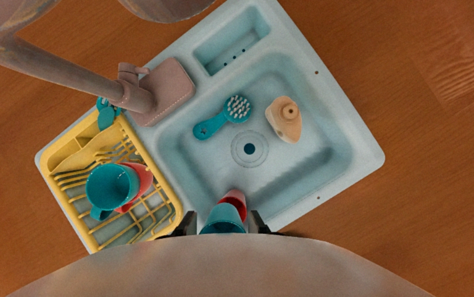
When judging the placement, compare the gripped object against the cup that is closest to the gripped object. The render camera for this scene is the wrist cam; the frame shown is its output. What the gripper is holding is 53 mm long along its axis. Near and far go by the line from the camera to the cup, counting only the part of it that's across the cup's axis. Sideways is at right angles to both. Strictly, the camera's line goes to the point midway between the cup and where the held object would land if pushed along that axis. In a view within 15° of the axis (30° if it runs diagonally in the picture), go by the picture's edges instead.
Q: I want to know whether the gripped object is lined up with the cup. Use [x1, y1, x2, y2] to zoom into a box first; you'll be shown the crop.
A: [190, 160, 290, 260]
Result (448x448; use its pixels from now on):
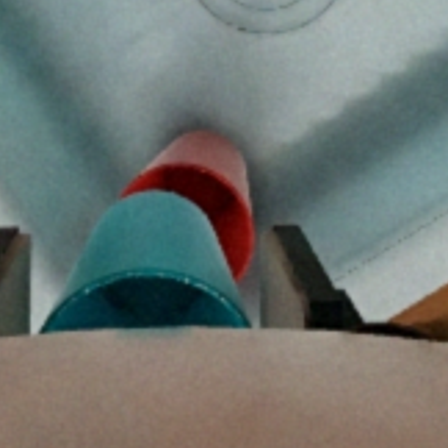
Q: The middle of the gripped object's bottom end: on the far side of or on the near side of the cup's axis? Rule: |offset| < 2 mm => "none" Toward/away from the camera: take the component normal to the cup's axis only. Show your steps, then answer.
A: Leading end at (153, 254), cup at (181, 234)
Gap along the axis ≈ 37.9 mm
Pushed straight in, it lands at (176, 197)
Its miss has a component of 32.7 px to the near side
Scale that way ≈ 3.39 px/mm
Offset = 32.7 / 3.39 = 9.6 mm
Answer: Near side
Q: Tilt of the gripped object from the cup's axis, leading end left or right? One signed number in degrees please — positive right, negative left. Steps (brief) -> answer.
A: Leading end at (153, 254)
30 mm back along its center line: (149, 319)
If it were straight, that would be at (126, 319)
The difference has a component of 21.5 px right
At about 5.01 px/mm, that's 21.5 / 5.01 = 4.3 mm
Its back end leans asin(4.3 / 30) = 8° that way, so its leading end points left
Answer: -8
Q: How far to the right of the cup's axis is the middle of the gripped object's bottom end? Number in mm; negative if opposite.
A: -5.2
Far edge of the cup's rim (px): (158, 296)
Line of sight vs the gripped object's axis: 24°
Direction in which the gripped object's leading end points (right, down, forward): [-0.05, -0.04, 1.00]
